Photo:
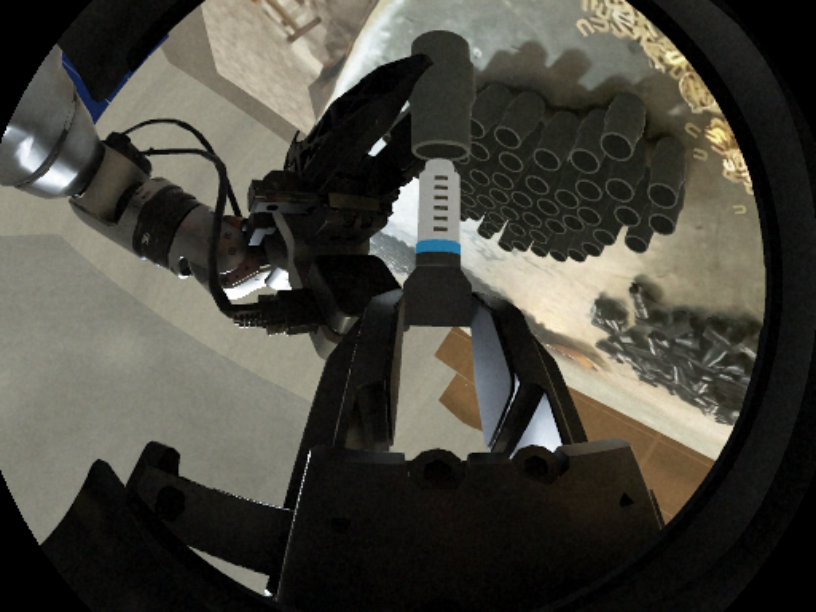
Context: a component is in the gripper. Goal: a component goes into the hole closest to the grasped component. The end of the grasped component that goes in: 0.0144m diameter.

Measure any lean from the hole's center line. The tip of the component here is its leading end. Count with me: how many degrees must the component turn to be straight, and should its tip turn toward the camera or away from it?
8 degrees, toward the camera.
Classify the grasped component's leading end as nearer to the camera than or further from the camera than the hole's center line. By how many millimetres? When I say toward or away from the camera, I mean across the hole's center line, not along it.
3.5 mm further
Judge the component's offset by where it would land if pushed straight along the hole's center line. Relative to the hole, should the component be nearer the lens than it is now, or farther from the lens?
Nearer
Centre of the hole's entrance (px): [441, 152]
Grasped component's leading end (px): [439, 164]
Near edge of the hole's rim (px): [441, 143]
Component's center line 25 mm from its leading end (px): [438, 229]
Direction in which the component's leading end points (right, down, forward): [0.03, -1.00, -0.01]
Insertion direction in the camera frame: [0.02, -0.99, -0.15]
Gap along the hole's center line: 3.4 mm
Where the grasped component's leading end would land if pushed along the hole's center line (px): [439, 156]
